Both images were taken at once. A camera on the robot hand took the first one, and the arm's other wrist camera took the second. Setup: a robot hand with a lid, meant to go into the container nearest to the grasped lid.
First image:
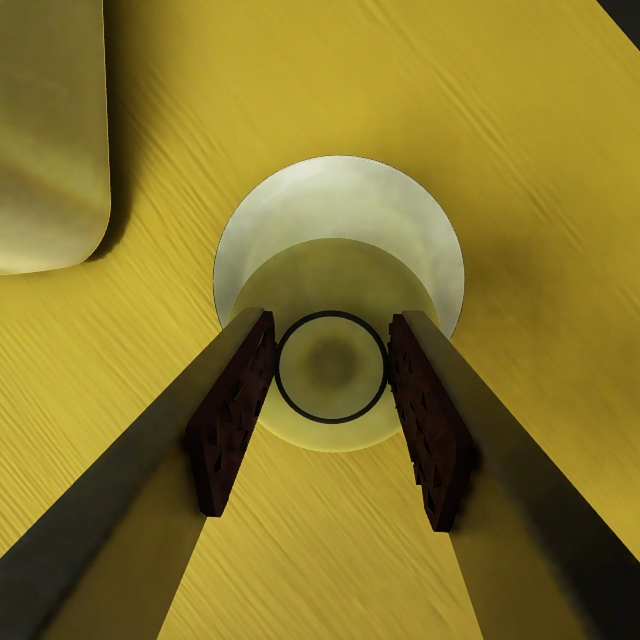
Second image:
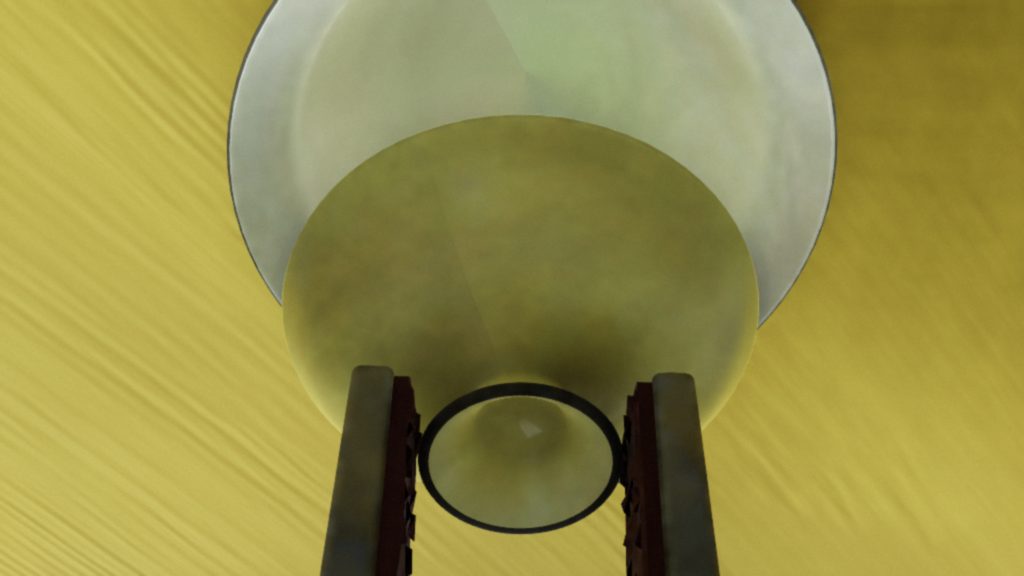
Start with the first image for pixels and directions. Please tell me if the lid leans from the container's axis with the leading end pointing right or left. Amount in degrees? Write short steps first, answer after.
Leading end at (331, 347)
30 mm back along its center line: (330, 367)
If it were straight, that would be at (332, 359)
The difference has a component of 1.9 px left
At about 4.13 px/mm, that's 1.9 / 4.13 = 0.5 mm
Its rear end leans asin(0.5 / 30) = 1° that way, so its leading end points right
Final answer: 1° right

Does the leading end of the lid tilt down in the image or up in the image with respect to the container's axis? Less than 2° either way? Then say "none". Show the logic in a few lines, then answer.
Leading end at (331, 347)
30 mm back along its center line: (330, 367)
If it were straight, that would be at (332, 359)
The difference has a component of 7.7 px down in the image
At about 4.12 px/mm, that's 7.7 / 4.12 = 1.9 mm
Its rear end leans asin(1.9 / 30) = 4° that way, so its leading end points up in the image
Final answer: Up

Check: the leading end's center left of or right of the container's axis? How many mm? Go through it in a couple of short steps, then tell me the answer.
Leading end at (331, 347), container at (336, 281)
Gap along the axis ≈ 2.4 mm
Pushed straight in, it lands at (331, 346)
Its miss has a component of 5.2 px left
Scale that way ≈ 2.8 px/mm
Offset = 5.2 / 2.8 = 1.9 mm
Final answer: 1.9 mm left

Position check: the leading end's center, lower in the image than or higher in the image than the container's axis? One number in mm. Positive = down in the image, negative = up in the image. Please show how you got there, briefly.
Leading end at (331, 347), container at (336, 281)
Gap along the axis ≈ 2.4 mm
Pushed straight in, it lands at (331, 346)
Its miss has a component of 65.0 px down in the image
Scale that way ≈ 2.8 px/mm
Offset = 65.0 / 2.8 = 23.2 mm
Final answer: +23.2
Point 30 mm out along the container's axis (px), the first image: (340, 265)
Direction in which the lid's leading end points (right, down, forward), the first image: [0.05, -0.07, 1.00]
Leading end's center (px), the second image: (520, 325)
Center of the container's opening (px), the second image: (532, 187)
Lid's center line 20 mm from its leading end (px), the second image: (520, 410)
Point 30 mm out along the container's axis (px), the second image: (539, 293)
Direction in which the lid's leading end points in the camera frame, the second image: [0.00, -0.58, 0.82]
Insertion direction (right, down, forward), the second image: [-0.01, -0.53, 0.85]
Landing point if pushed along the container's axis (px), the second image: (519, 317)

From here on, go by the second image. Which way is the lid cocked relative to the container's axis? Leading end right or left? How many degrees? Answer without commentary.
1° right

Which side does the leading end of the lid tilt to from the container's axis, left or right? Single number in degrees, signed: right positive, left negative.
+1
